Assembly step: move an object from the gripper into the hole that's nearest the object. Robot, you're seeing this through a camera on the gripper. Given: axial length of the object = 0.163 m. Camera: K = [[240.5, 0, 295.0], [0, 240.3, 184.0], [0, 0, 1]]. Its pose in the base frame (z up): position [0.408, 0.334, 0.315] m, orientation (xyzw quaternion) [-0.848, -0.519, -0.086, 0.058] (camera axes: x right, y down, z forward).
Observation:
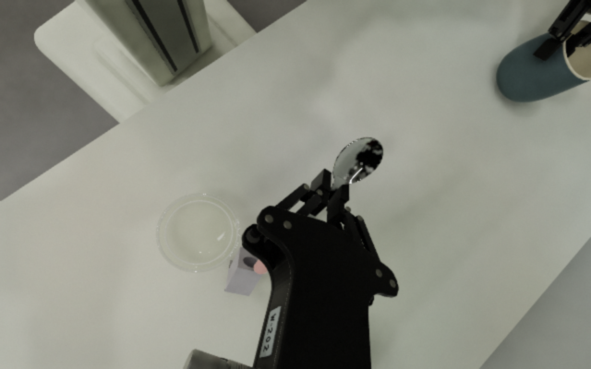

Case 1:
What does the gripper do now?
Swing the object's tail end 8° to the left and 2° away from the viewer, pivoting on its leading end. Move the object 10.2 mm to the left and 6.7 mm away from the viewer. Then guide it straight in.
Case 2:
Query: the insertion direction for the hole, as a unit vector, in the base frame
[0.52, -0.63, -0.57]
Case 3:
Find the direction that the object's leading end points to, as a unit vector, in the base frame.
[0.40, -0.67, -0.62]
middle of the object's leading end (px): (257, 271)
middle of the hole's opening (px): (251, 262)
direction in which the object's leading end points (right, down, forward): [-0.53, 0.67, 0.52]
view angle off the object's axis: 38°
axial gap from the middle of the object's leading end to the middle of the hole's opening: 1.7 mm
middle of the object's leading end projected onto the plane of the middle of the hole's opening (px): (257, 272)
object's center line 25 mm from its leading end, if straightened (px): (267, 255)
